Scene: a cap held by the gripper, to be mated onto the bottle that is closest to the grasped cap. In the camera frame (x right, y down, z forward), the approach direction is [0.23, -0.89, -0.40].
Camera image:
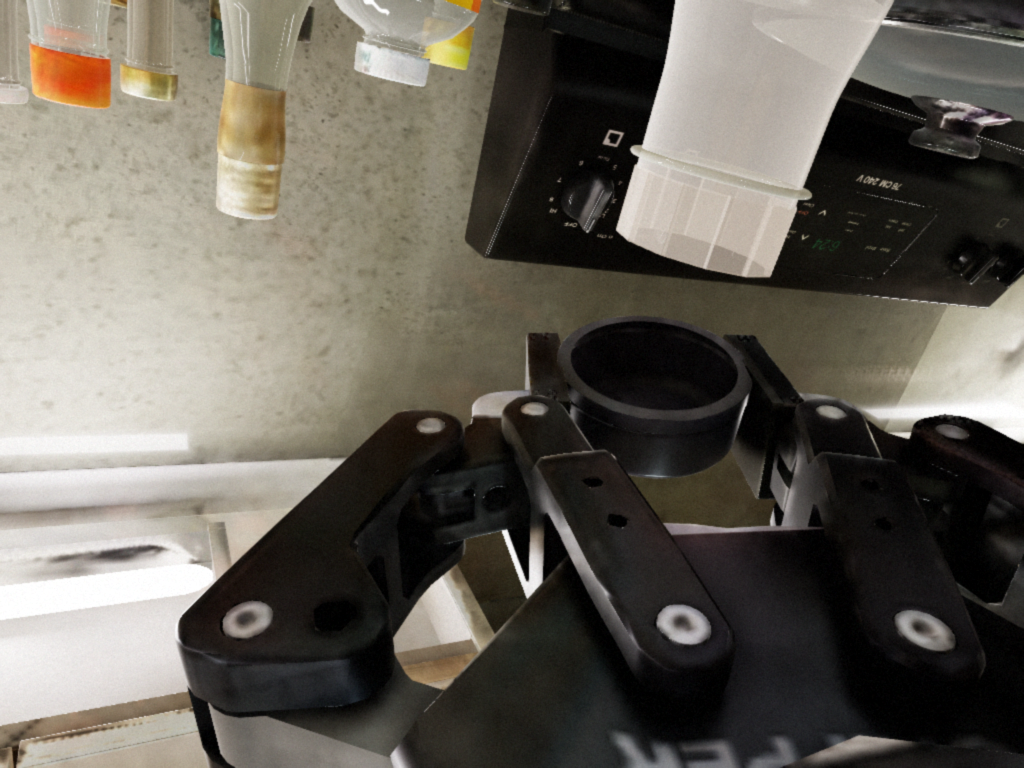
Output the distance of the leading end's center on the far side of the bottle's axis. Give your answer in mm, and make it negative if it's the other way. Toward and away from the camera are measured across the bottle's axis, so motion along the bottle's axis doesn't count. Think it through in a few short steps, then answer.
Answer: Leading end at (653, 361), bottle at (693, 249)
Gap along the axis ≈ 21.9 mm
Pushed straight on, it lands at (686, 263)
Its miss has a component of 14.9 px closer to the camera
Scale that way ≈ 0.86 px/mm
Offset = 14.9 / 0.86 = 17.3 mm
Answer: -17.3
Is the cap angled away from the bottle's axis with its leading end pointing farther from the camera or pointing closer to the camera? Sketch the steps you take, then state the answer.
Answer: Leading end at (653, 361)
10 mm back along its center line: (647, 398)
If it were straight, that would be at (639, 402)
The difference has a component of 4.0 px farther from the camera
At about 1.7 px/mm, that's 4.0 / 1.7 = 2.4 mm
Its tail end leans asin(2.4 / 10) = 14° that way, so its leading end points closer to the camera
Answer: Closer
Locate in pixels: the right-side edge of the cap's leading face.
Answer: (753, 380)
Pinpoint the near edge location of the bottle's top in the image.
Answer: (688, 264)
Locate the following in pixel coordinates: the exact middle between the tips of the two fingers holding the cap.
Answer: (634, 371)
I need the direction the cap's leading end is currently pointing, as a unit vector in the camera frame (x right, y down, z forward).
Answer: [0.01, -0.82, -0.57]
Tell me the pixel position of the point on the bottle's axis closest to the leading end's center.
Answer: (662, 339)
